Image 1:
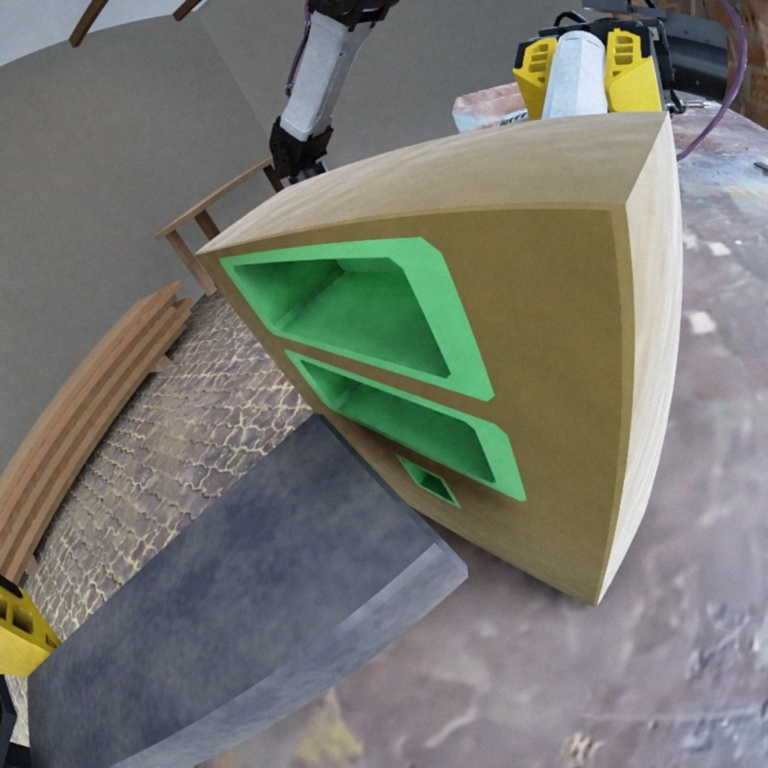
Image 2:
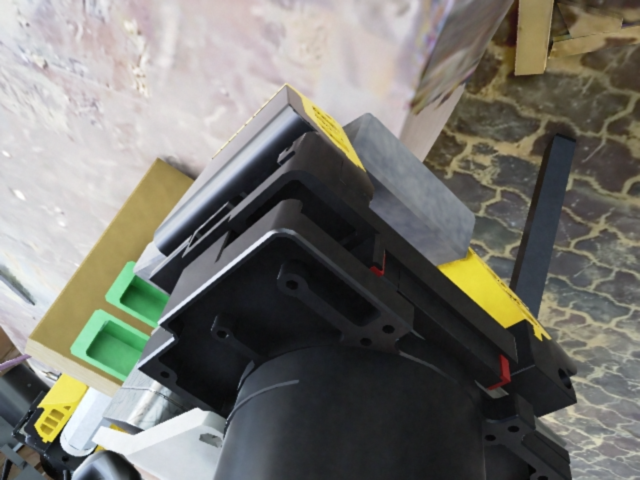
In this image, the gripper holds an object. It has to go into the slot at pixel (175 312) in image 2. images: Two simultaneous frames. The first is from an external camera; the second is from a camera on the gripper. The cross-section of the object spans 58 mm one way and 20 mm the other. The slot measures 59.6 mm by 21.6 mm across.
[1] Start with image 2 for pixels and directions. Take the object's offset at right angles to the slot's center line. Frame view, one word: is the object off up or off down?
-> up
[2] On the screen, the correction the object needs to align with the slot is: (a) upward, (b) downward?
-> (b) downward
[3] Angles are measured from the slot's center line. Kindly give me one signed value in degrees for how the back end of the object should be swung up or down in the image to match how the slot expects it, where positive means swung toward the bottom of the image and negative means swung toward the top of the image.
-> -3°
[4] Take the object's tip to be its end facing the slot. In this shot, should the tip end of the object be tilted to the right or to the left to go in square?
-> It should be tilted to the right.
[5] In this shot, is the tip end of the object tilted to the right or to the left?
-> It's tilted to the left.
